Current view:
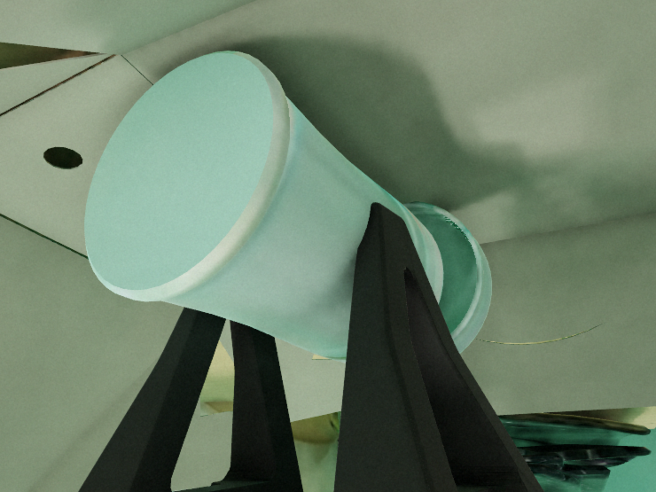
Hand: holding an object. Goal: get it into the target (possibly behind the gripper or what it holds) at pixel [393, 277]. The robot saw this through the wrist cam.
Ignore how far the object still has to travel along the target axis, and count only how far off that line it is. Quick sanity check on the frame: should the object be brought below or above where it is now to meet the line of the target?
Above
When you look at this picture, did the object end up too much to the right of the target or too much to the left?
left
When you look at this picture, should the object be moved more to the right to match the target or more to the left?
right
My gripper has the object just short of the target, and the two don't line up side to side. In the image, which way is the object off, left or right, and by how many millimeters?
Left, 7.1 mm
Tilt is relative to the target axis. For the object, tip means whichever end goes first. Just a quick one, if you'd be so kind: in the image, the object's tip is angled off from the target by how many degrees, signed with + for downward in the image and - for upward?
-2°
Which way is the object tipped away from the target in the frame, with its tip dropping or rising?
rising
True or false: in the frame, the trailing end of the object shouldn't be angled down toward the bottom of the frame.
True
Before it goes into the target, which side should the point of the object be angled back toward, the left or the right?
It should be angled back toward the left.
